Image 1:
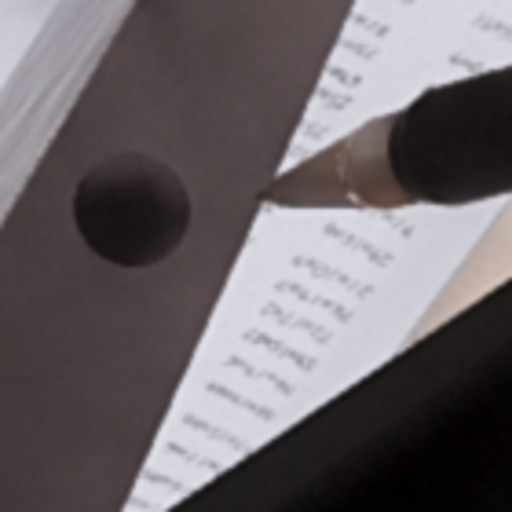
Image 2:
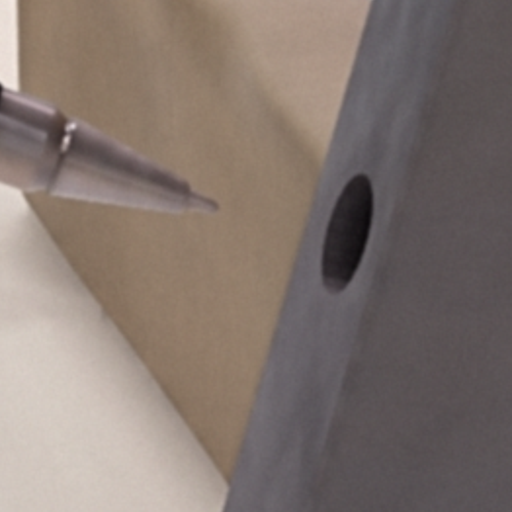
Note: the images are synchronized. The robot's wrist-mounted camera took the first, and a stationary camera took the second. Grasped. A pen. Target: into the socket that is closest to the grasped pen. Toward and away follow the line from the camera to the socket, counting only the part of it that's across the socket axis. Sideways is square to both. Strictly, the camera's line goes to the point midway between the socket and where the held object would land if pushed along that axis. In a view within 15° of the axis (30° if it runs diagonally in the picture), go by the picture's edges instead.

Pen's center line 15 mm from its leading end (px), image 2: (61, 155)
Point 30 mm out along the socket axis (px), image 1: (298, 88)
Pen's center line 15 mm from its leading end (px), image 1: (368, 167)
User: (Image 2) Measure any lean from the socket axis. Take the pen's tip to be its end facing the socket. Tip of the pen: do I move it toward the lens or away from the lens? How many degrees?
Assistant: Away from the lens, 12°
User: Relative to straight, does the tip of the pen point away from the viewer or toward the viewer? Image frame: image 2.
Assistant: toward
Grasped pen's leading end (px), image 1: (258, 197)
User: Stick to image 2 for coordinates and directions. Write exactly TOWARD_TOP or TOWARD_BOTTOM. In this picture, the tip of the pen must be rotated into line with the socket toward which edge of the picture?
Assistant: TOWARD_TOP
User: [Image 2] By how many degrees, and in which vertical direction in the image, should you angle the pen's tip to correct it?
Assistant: 4° up
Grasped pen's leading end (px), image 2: (217, 209)
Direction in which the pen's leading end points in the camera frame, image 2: [0.94, 0.32, 0.15]
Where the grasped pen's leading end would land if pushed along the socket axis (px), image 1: (206, 233)
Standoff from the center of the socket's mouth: 10.0 mm
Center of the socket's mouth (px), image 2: (347, 234)
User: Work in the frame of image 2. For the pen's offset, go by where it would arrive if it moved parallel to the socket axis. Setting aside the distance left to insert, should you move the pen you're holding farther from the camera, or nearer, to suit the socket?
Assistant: Nearer
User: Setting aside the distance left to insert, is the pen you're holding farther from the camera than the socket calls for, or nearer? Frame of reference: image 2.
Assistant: Farther
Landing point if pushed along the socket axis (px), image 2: (317, 235)
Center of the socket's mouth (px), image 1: (133, 208)
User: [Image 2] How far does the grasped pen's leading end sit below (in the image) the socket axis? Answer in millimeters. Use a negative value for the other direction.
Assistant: +0.8
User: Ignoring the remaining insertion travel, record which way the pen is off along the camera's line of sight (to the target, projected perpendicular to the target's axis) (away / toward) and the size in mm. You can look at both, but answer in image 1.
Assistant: Away, 4.7 mm
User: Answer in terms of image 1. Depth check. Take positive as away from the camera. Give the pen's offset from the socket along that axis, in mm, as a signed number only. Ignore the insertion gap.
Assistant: +4.7
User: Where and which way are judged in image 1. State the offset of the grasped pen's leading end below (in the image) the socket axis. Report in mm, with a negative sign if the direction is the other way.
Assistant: +6.1
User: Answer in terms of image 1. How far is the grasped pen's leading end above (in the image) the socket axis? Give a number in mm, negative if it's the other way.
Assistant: -6.1
